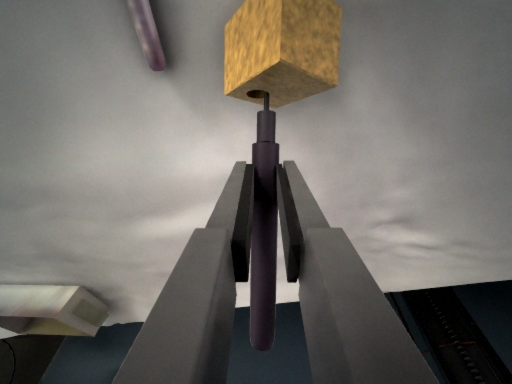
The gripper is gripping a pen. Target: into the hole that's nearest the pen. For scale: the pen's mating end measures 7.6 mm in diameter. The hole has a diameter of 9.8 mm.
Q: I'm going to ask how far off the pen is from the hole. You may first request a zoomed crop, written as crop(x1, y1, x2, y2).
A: crop(200, 50, 330, 180)
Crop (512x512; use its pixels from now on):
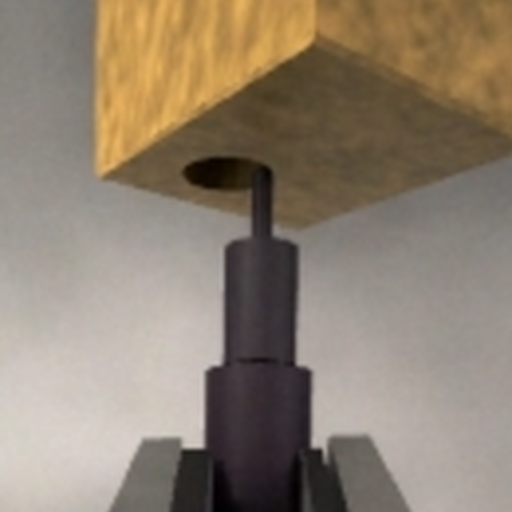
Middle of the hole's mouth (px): (227, 175)
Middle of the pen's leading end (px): (263, 165)
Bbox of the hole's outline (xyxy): [182, 156, 272, 191]
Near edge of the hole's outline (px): (227, 156)
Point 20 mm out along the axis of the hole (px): (223, 363)
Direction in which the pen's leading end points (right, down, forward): [0.02, -1.00, -0.08]
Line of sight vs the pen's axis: 68 degrees
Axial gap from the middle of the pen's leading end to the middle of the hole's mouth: 1 mm
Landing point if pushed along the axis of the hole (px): (263, 155)
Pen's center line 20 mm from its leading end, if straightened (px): (258, 366)
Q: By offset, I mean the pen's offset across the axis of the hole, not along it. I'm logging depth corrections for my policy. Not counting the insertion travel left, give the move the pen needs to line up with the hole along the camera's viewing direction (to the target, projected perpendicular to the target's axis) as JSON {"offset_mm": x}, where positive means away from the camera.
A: {"offset_mm": 5}
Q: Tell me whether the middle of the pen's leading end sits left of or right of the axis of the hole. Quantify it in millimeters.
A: 4 mm right
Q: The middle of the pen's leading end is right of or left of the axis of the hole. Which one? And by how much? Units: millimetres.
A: 4 mm right
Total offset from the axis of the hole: 6 mm
